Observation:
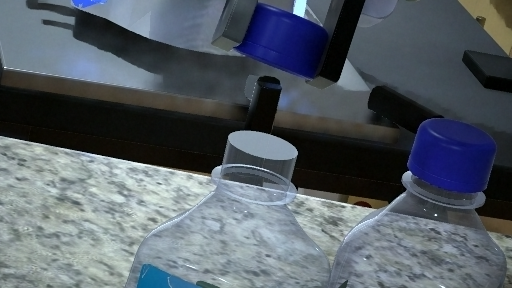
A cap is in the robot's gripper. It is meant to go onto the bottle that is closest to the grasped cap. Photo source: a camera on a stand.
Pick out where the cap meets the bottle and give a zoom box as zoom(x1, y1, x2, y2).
zoom(150, 0, 400, 250)
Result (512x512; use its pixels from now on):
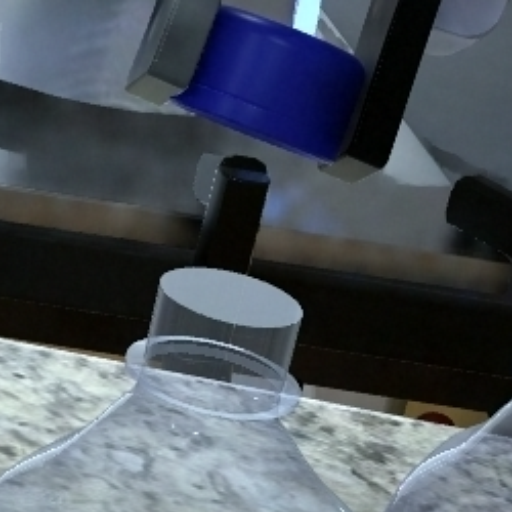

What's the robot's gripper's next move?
Tilt the cap's upper end 7.2 degrees left and 18.9 degrees toward the camera, pivoting on its leading end. Shift the cap 4.0 mm right and 8.4 mm toward the camera. Then slide it straight on.

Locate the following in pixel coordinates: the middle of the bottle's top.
(231, 296)

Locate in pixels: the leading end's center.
(248, 132)

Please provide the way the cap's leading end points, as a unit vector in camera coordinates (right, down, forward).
[-0.36, 0.93, 0.01]

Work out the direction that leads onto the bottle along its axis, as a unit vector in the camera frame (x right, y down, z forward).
[-0.23, 0.91, 0.34]

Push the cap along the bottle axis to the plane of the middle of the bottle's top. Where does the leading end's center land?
(212, 275)
